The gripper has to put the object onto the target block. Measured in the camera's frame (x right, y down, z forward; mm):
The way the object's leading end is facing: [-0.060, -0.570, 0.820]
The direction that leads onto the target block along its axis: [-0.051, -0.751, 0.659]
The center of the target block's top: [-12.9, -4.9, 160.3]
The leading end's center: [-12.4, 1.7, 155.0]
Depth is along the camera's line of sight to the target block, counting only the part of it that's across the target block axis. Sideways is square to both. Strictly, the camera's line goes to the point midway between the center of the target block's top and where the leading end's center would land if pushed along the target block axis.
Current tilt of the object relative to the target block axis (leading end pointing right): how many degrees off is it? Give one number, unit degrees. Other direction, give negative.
0.2
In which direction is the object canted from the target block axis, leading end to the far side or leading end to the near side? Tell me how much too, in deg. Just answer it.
13.9° to the far side
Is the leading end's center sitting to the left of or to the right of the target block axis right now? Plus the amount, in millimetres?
0.1 mm right
